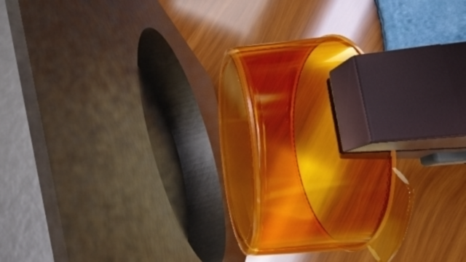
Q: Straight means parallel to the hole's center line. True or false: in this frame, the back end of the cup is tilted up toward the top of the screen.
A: False

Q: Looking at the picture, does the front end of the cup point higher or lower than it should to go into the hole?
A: higher

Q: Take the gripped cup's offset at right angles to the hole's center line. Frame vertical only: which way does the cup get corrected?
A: Toward the top

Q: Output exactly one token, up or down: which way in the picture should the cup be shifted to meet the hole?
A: up

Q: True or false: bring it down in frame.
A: False

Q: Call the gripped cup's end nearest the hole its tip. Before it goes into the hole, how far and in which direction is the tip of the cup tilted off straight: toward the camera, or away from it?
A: 14.2° toward the camera

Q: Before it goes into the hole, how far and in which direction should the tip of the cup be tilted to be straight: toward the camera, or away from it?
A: 14.2° away from the camera

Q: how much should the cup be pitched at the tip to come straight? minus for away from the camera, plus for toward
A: -14.2°

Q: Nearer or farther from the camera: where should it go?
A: nearer

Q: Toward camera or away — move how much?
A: 8.3 mm toward the camera.
